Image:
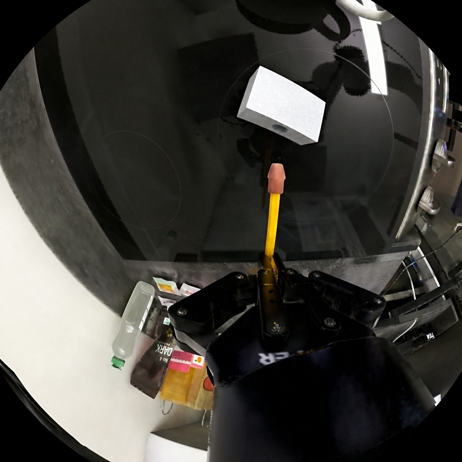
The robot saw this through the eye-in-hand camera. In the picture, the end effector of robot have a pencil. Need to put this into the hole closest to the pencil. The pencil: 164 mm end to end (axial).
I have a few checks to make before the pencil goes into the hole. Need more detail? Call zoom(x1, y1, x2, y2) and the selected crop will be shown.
zoom(190, 100, 350, 260)
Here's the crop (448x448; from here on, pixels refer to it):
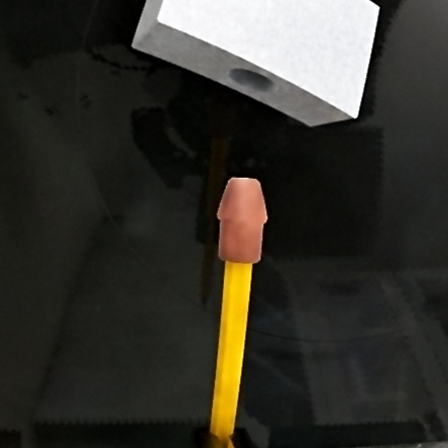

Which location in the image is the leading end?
(244, 178)

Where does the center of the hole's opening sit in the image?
(252, 80)

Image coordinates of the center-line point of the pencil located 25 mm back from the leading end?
(238, 268)

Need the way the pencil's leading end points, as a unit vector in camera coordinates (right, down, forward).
[0.01, -0.91, -0.42]

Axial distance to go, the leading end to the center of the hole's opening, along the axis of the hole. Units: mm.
29 mm

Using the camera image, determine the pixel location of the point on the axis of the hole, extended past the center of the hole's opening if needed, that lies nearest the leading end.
(226, 174)

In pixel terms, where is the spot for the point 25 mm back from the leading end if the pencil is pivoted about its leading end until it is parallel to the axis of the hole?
(218, 266)

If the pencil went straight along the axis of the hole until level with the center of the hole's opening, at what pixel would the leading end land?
(270, 82)

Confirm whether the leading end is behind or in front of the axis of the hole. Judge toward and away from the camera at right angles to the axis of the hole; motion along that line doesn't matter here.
in front

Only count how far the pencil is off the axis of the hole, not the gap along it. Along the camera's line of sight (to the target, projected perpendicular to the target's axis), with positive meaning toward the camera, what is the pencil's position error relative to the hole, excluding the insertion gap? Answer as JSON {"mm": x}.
{"mm": 2}

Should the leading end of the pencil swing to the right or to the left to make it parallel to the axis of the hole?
right

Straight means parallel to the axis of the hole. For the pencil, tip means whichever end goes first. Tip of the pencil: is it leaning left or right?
Left.

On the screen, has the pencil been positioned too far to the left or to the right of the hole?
It has been positioned too far to the right.

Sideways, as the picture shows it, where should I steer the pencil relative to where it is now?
Further left

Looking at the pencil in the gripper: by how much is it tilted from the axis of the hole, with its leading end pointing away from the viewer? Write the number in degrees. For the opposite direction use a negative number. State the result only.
-15.3
